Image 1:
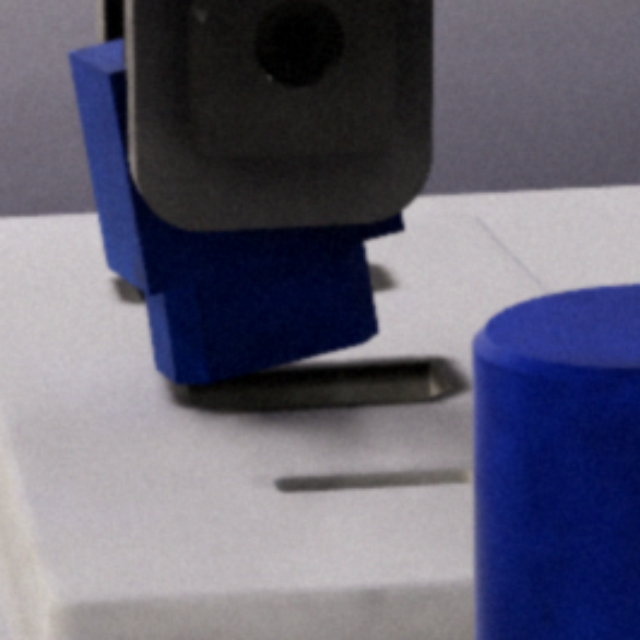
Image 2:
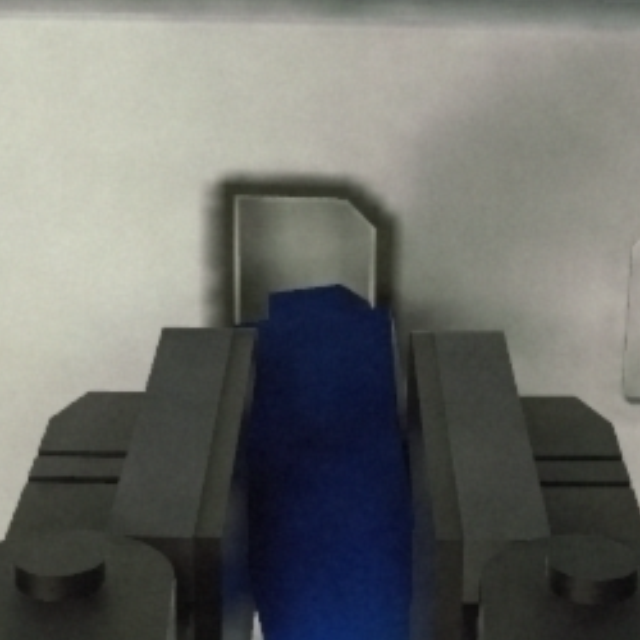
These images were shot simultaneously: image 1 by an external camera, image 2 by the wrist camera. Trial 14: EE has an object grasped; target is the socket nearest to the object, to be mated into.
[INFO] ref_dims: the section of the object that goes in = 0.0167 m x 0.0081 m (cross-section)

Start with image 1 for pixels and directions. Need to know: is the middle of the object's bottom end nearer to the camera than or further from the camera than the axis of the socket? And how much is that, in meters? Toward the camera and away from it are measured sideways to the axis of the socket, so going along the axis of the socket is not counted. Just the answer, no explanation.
nearer, 0.0030 m
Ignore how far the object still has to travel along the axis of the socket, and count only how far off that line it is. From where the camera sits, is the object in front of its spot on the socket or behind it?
in front
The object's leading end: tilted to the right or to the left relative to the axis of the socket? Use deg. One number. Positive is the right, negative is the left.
8
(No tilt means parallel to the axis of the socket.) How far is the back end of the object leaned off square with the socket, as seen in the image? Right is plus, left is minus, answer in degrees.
-8°
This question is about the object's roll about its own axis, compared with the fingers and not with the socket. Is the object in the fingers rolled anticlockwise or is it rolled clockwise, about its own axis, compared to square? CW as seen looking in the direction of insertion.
anticlockwise
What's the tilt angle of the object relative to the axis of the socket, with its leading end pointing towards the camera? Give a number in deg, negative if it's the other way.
-2
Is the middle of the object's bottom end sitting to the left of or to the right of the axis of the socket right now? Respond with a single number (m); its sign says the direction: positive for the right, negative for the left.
-0.0035
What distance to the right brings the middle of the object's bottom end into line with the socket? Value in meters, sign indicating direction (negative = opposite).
0.0035
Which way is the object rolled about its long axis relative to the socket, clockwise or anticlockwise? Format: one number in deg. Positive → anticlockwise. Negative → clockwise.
10
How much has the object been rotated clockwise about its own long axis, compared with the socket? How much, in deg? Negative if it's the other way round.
-10
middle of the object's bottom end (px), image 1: [271, 354]
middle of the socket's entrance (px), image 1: [317, 385]
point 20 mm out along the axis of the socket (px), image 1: [314, 133]
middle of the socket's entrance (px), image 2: [304, 315]
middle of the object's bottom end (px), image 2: [333, 376]
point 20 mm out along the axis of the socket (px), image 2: [299, 412]
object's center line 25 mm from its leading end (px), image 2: [335, 560]
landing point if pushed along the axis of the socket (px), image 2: [333, 360]
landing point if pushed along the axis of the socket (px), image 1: [271, 395]
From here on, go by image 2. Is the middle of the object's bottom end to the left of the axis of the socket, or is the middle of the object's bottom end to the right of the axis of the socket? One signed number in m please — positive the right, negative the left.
0.0025
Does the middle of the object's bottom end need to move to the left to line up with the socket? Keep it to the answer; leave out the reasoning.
yes
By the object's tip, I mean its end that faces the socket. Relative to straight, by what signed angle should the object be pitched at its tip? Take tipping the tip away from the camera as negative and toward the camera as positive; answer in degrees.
-9°
